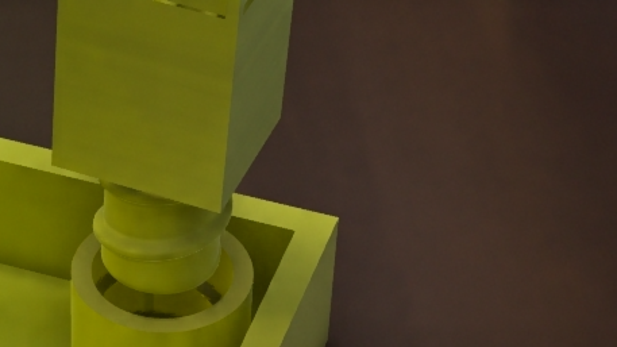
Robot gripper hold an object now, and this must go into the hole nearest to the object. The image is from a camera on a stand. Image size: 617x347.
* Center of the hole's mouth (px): x=162, y=270
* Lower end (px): x=160, y=258
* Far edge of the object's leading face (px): x=161, y=222
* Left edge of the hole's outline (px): x=90, y=268
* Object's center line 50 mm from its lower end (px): x=178, y=17
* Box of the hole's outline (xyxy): [92, 224, 231, 318]
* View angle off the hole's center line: 49°
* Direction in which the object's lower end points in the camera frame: [-0.08, 0.78, 0.62]
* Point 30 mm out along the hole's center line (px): x=166, y=135
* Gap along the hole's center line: 3 mm
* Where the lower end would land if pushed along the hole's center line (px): x=159, y=271
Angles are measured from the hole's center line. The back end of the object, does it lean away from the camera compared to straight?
Yes
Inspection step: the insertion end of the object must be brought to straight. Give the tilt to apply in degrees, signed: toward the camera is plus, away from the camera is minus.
-2°
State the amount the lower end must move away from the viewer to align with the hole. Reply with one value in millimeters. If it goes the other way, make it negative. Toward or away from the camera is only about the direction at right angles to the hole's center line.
0
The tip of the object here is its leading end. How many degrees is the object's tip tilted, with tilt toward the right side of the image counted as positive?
-2°
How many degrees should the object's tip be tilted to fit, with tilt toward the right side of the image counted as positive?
2°
